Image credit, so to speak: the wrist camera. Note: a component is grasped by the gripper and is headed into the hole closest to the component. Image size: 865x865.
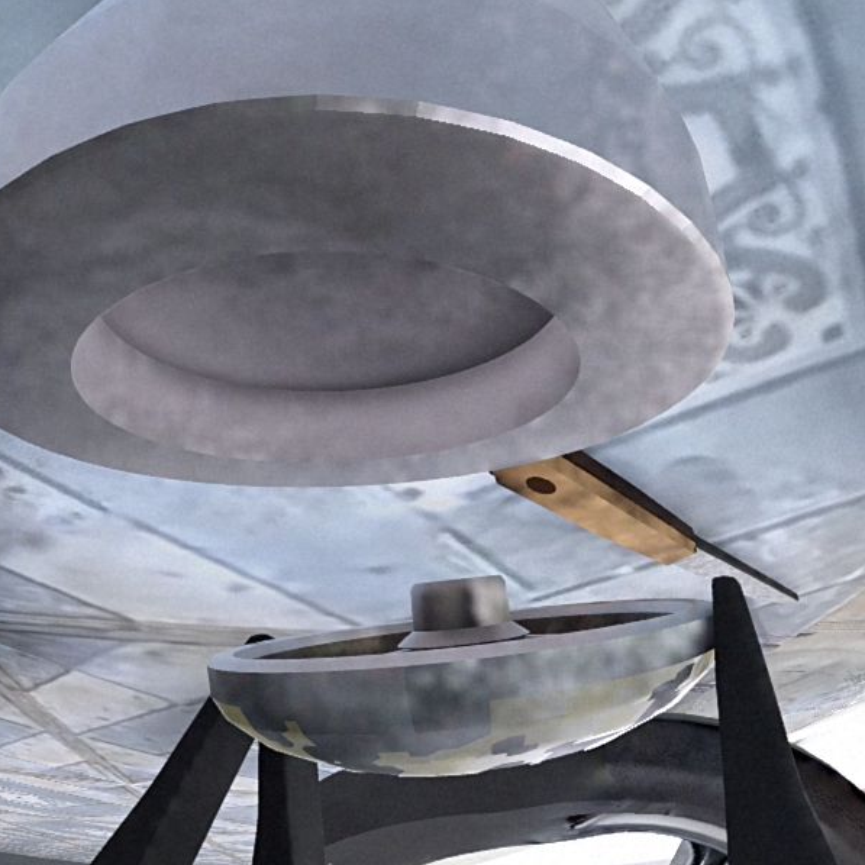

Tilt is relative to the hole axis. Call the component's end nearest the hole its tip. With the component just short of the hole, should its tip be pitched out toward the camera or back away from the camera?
Back away from the camera
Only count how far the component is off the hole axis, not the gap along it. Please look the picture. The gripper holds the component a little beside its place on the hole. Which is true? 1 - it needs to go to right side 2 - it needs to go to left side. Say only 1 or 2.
2
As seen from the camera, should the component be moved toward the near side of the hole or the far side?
near
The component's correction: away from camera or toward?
Toward the camera.
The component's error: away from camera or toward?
Away from the camera.
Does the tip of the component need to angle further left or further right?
Further right
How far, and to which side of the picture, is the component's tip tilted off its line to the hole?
4° to the left
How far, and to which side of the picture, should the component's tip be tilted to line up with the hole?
4° to the right
